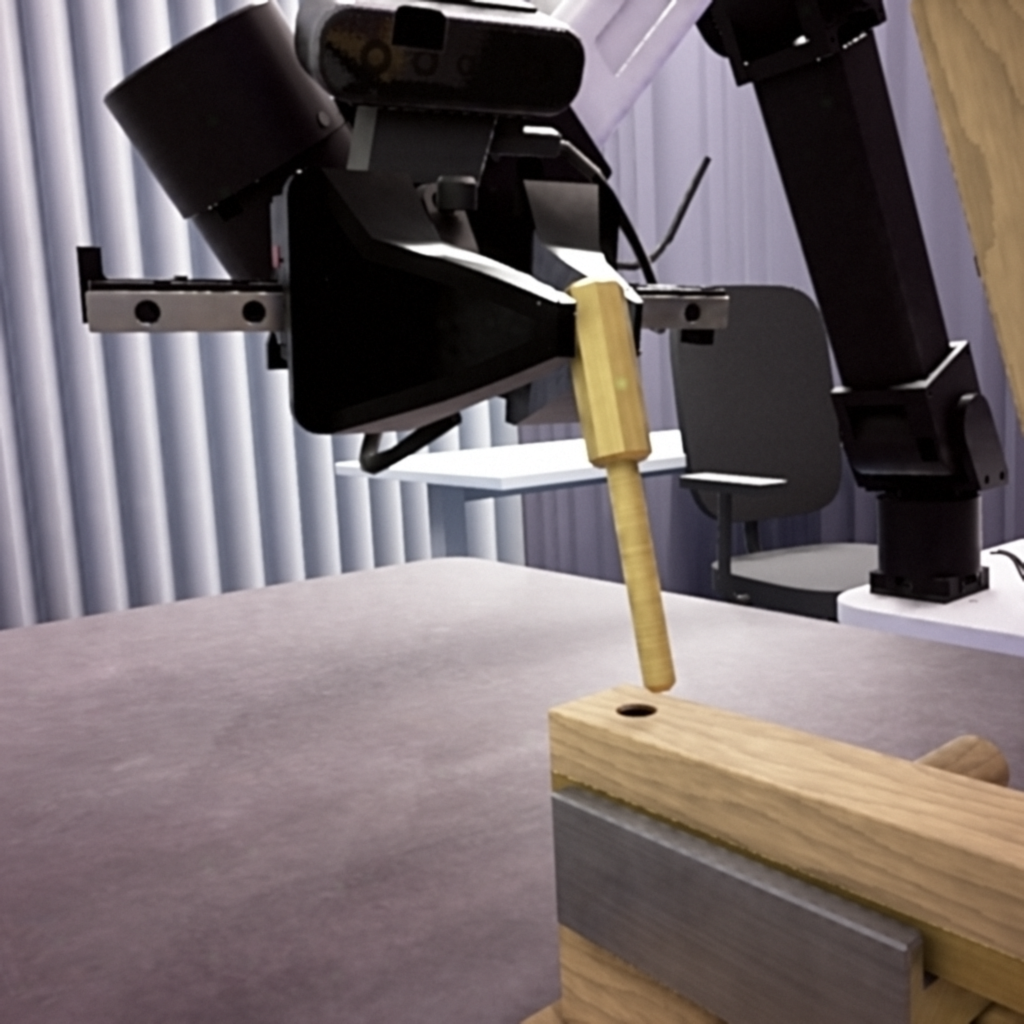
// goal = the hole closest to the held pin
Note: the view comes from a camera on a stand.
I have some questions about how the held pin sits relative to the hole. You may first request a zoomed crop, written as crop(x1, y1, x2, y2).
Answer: crop(510, 470, 820, 780)
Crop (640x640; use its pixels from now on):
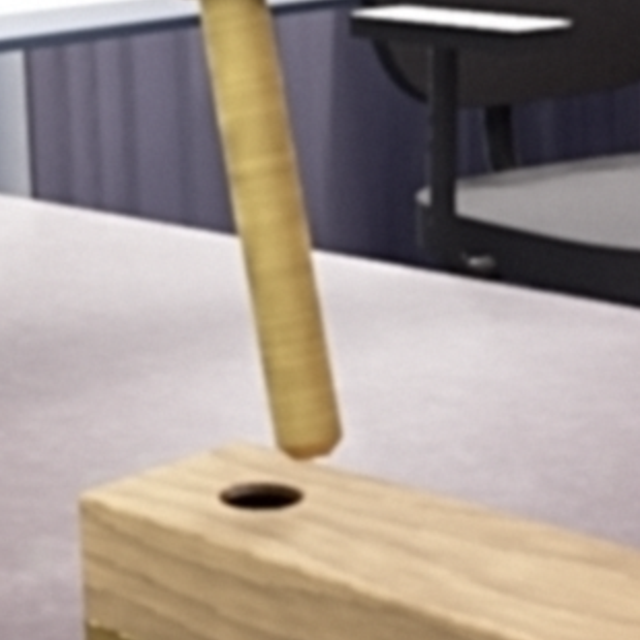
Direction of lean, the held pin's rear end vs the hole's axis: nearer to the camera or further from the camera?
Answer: Further
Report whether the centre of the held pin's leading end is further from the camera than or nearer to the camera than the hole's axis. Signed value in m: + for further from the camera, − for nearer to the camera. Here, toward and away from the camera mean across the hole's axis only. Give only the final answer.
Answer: -0.0072
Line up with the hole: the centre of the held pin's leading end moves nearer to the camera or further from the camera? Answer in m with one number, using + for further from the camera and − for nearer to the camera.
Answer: 0.0072
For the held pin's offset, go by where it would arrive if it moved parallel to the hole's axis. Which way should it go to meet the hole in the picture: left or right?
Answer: Left
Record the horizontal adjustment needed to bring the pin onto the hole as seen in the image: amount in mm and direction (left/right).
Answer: 4.6 mm left
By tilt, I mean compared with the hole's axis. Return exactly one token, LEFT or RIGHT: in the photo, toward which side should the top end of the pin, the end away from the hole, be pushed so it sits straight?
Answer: RIGHT
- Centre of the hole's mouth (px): (260, 495)
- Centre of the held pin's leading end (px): (312, 457)
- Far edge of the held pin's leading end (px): (312, 455)
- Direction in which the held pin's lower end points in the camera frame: [0.16, 0.98, -0.13]
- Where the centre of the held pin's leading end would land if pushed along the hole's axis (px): (314, 523)
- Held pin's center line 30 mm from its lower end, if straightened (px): (300, 115)
